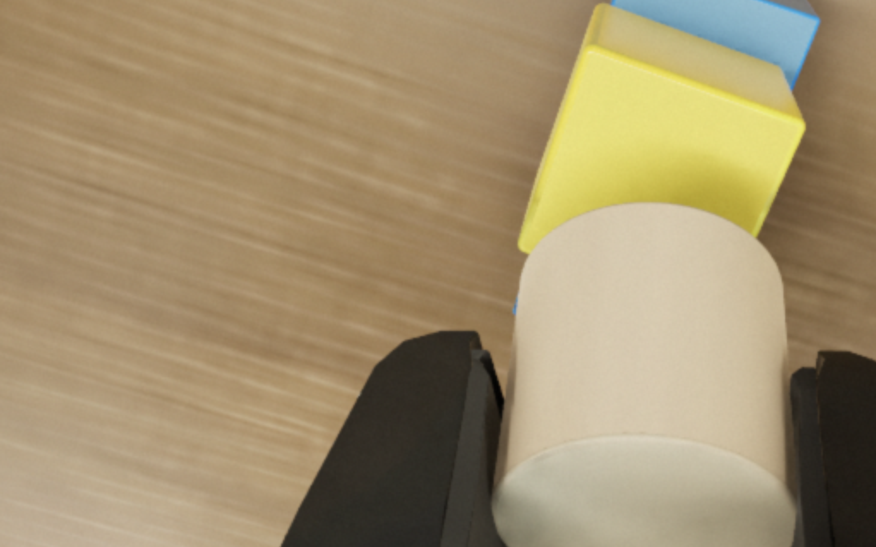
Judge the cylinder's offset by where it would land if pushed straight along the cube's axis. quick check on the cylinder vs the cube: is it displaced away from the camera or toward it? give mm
away from the camera, 6.6 mm
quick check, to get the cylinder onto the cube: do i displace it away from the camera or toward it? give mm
toward the camera, 6.6 mm
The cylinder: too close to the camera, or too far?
Too far
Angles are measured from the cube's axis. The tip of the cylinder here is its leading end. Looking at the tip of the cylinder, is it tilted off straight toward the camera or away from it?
Toward
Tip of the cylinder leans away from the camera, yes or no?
No
